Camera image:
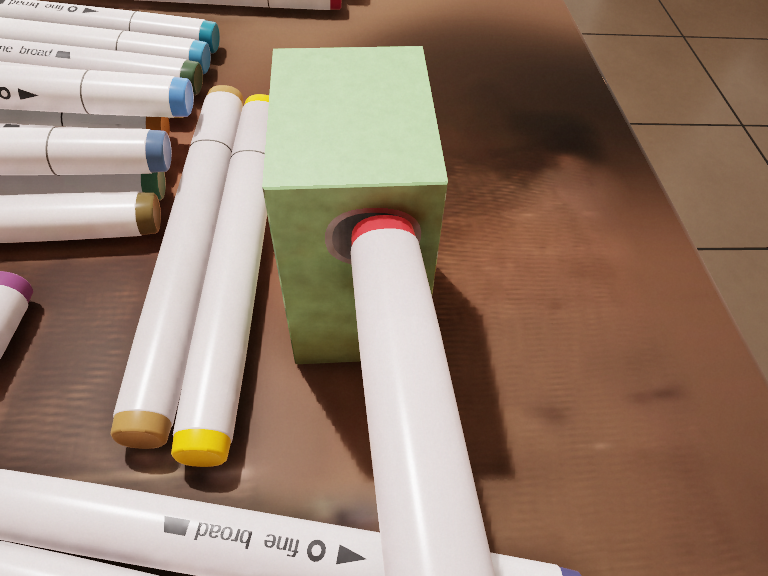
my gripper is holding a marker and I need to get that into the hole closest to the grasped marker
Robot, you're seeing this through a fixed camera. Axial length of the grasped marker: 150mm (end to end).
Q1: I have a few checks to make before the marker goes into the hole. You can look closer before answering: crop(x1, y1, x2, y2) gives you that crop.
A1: crop(210, 50, 580, 420)
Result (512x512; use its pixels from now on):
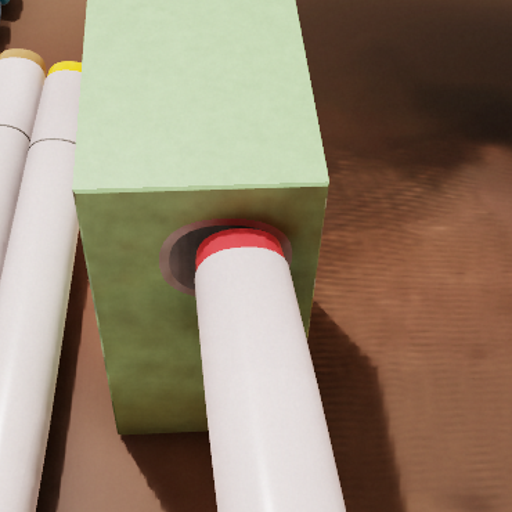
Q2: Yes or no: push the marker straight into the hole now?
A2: No. Swing the marker's back end 3 deg to the left and 4 deg away from the viewer, pivoting on its leading end. Shift the marker 2.2 mm to the left and 3.4 mm away from the viewer. Then guide it straight in.
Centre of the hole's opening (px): (225, 260)
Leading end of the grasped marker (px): (238, 254)
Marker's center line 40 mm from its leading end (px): (272, 456)
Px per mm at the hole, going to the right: 5.9
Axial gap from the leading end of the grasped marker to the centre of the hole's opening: 1.8 mm
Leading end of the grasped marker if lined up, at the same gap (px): (226, 268)
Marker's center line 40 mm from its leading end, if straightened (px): (256, 469)
